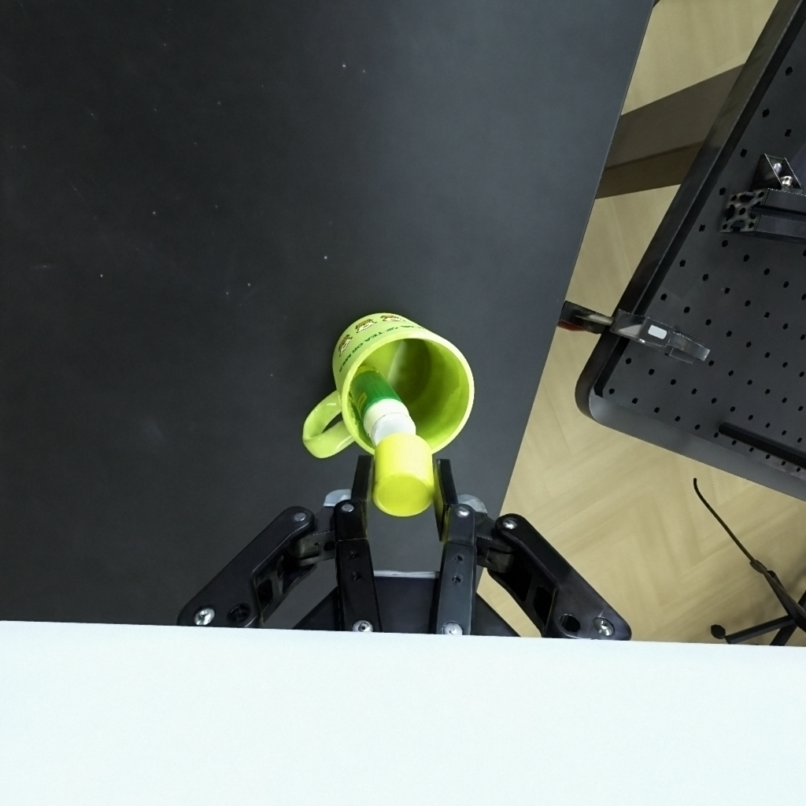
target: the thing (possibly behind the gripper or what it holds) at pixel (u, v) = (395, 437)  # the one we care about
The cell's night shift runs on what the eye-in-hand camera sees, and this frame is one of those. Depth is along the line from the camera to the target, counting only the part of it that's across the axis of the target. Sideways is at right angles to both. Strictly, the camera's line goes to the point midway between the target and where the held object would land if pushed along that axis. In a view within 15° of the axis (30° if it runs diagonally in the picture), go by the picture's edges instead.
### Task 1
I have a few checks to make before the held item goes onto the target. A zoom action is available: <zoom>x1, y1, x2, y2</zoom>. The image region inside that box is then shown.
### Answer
<zoom>330, 390, 460, 520</zoom>
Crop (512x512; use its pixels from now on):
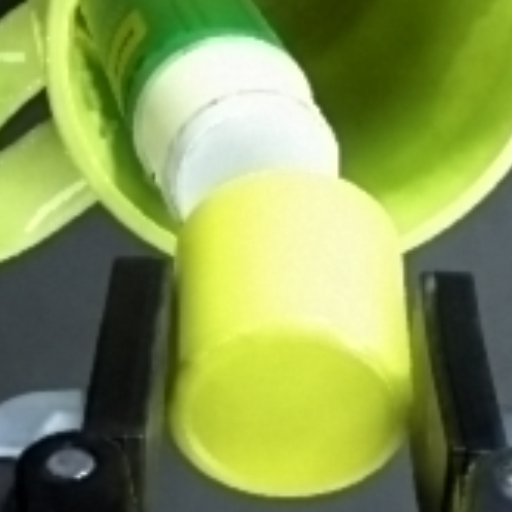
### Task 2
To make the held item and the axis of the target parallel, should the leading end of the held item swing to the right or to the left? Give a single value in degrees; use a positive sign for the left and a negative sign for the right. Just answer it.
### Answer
17
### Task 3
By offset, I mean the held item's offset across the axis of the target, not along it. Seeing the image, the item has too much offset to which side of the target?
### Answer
The left
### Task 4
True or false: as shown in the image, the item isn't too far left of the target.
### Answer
False
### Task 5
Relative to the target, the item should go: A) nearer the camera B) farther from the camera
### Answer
A
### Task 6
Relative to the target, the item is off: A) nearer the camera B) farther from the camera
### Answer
B
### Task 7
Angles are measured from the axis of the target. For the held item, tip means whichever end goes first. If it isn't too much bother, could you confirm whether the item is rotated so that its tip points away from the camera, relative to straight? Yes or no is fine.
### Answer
No
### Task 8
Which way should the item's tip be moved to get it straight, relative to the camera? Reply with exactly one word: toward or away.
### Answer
away
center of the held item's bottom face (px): (287, 257)
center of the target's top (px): (258, 185)
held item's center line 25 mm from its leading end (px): (288, 390)
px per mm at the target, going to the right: 6.8
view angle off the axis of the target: 27°
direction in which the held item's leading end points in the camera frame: [-0.01, -0.55, 0.84]
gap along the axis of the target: 20.1 mm
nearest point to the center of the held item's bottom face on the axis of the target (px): (290, 245)
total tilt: 19°
